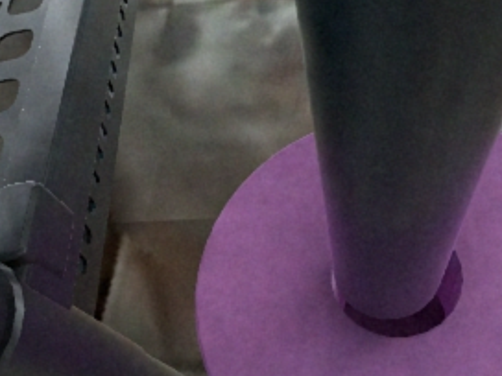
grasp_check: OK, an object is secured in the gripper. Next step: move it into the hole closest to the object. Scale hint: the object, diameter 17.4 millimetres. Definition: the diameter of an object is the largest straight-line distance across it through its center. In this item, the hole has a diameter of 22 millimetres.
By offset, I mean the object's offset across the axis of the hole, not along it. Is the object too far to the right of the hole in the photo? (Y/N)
N

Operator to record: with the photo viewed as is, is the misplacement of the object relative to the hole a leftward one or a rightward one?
Leftward

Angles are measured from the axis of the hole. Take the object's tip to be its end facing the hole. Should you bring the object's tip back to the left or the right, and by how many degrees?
The right, 2°

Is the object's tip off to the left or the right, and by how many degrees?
The left, 2°

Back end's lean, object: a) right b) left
a
